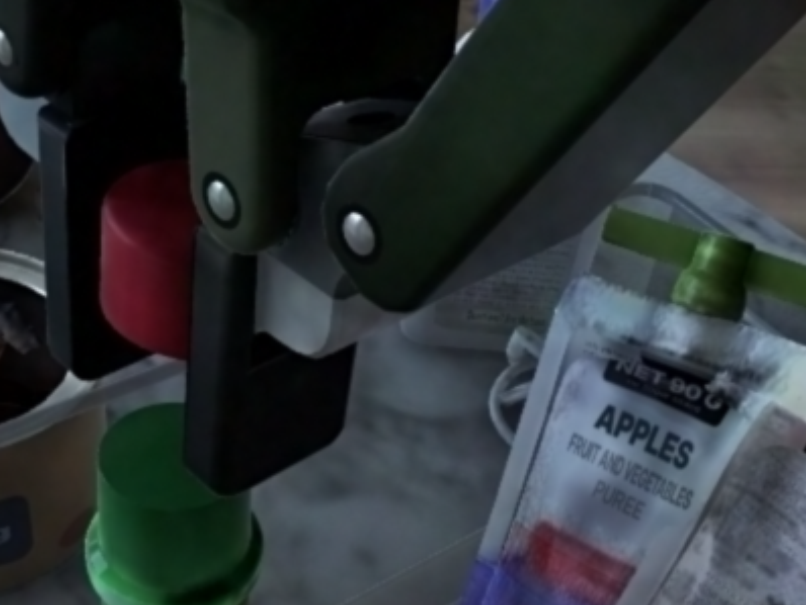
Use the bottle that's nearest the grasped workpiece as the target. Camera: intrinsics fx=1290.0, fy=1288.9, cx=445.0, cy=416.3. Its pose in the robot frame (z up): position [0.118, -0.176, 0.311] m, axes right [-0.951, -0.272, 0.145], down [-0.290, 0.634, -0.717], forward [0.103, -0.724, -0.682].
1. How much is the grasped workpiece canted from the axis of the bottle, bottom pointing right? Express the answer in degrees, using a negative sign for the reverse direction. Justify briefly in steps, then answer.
Bottom at (200, 303)
10 mm back along its center line: (206, 236)
If it were straight, that would be at (201, 238)
The difference has a component of 4.5 px right
At about 8.54 px/mm, that's 4.5 / 8.54 = 0.5 mm
Its rear end leans asin(0.5 / 10) = 3° that way, so its bottom points left
So: -3

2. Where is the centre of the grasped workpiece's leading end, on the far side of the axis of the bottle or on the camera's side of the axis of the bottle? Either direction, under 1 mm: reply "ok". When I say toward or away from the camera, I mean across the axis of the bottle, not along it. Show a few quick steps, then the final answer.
Bottom at (200, 303), bottle at (175, 453)
Gap along the axis ≈ 27.4 mm
Pushed straight on, it lands at (197, 456)
Its miss has a component of 3.0 px towards the camera
Scale that way ≈ 5.17 px/mm
Offset = 3.0 / 5.17 = 0.6 mm
So: ok

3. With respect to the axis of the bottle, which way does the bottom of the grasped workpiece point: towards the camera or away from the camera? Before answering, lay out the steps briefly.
If it were straight, the grasped workpiece would be seen about 51° from end-on
It's seen about 54° from end-on
Its rear end leans 54 - 51 = 3° away from the camera, so its bottom points towards the camera
So: towards

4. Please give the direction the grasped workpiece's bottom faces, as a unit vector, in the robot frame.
[0.03, 0.07, -1.00]

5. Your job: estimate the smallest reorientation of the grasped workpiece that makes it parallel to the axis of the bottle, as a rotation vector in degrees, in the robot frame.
[-4, 1, 0]

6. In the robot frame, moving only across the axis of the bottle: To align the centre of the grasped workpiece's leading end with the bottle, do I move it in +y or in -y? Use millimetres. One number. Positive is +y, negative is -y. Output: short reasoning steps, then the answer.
Move right ≈ -3.0 mm, along [-0.92, -0.40, 0.00]
Move away from the camera ≈ 0.6 mm, along [0.40, -0.92, 0.00]
y: -3.0 × -0.4 + 0.6 × -0.92 = 0.6 mm
So: 0.6

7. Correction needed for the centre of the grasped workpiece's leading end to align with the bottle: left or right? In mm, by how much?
left, 3.0 mm

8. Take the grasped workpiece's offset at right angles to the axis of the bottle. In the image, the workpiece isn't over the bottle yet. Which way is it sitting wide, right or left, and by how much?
Right, 3.0 mm

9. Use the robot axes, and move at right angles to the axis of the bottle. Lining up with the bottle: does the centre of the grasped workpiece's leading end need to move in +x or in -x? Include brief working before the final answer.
Move right ≈ -3.0 mm, along [-0.92, -0.40, 0.00]
Move away from the camera ≈ 0.6 mm, along [0.40, -0.92, 0.00]
x: -3.0 × -0.92 + 0.6 × 0.4 = 3.0 mm
So: +x
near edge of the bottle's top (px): (174, 511)
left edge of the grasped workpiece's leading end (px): (99, 296)
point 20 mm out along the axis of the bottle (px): (175, 345)
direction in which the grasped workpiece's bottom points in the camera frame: [-0.19, 0.75, 0.63]
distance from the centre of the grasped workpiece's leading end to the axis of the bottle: 3.0 mm
